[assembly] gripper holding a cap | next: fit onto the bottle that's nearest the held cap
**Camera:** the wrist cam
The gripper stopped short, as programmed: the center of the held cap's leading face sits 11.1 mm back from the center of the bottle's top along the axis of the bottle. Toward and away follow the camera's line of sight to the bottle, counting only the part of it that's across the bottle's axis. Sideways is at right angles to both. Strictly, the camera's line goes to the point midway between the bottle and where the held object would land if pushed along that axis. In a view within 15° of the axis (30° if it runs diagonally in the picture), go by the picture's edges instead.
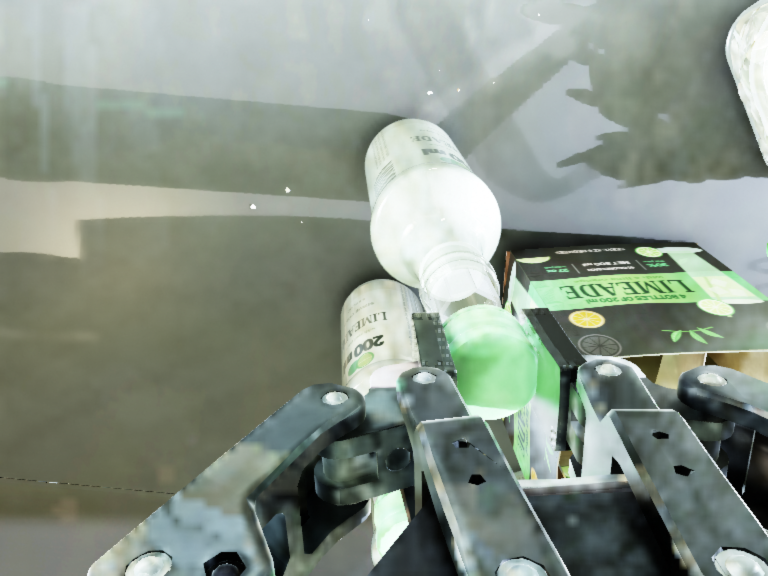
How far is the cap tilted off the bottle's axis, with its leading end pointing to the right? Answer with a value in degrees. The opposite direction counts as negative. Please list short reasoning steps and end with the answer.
Leading end at [479, 345]
10 mm back along its center line: [486, 364]
If it were straight, that would be at [487, 366]
The difference has a component of 0.0 px to the left
At about 3.89 px/mm, that's 0.0 / 3.89 = 0.0 mm
Its tail end leans asin(0.0 / 10) = 0° that way
So: 0
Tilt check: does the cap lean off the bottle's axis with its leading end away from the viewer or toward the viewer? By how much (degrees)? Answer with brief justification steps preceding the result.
If it were straight, the cap would be seen about 35° from end-on
It's seen about 30° from end-on
Its tail end leans 35 - 30 = 5° toward the viewer, so its leading end points away from the viewer
So: 5° away
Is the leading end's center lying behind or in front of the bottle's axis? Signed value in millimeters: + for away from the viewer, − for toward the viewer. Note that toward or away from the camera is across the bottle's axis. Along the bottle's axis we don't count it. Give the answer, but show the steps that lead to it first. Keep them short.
Leading end at [479, 345], bottle at [470, 319]
Gap along the axis ≈ 11.1 mm
Pushed straight on, it lands at [471, 324]
Its miss has a component of 5.3 px away from the viewer
Scale that way ≈ 2.92 px/mm
Offset = 5.3 / 2.92 = 1.8 mm
So: 1.8
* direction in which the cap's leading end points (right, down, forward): [-0.04, -0.38, 0.92]
